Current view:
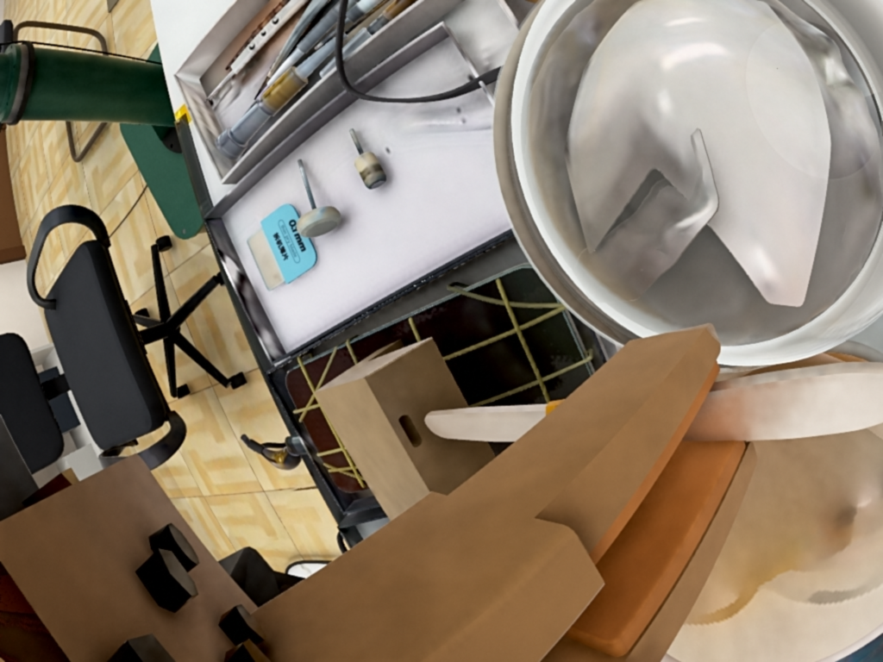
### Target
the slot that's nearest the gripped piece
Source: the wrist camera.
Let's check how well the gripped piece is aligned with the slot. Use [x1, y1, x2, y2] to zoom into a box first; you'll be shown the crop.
[390, 350, 550, 510]
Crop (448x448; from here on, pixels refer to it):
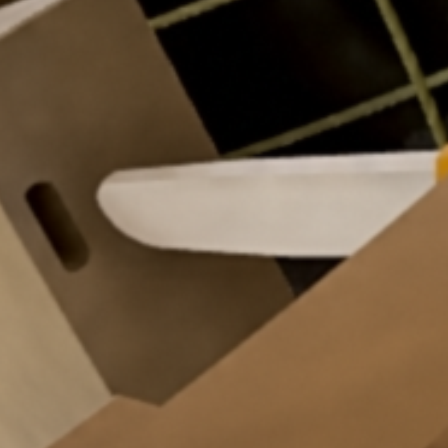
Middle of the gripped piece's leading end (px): [113, 208]
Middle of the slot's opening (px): [58, 226]
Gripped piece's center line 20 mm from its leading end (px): [220, 206]
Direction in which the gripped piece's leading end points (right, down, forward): [-0.47, 0.19, 0.86]
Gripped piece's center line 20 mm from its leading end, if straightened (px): [230, 202]
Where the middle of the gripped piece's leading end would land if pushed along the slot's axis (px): [86, 209]

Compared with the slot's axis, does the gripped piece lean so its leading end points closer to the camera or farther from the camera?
Farther

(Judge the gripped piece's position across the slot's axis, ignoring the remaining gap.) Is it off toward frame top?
Yes

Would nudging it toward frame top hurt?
Yes

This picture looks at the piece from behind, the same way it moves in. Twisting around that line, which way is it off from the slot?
Counterclockwise.

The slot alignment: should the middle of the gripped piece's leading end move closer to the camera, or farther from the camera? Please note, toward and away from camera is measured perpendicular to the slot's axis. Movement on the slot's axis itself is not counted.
Closer

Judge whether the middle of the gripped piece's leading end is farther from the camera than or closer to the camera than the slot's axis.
Farther
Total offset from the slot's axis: 3.6 mm
